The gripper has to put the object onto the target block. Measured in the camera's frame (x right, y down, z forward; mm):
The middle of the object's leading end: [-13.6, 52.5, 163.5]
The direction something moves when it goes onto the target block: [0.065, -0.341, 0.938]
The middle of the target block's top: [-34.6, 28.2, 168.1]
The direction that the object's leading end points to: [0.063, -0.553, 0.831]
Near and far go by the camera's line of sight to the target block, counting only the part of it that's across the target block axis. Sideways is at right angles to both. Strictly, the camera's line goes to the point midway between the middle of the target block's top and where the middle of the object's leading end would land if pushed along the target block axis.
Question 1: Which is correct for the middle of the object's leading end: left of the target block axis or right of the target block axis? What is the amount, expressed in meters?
right, 0.028 m

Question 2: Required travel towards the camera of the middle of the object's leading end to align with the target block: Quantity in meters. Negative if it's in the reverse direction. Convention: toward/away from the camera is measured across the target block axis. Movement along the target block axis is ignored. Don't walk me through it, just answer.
0.013

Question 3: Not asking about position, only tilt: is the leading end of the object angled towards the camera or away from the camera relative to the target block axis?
towards

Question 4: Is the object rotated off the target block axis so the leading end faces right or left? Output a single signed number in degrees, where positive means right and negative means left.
-4.5
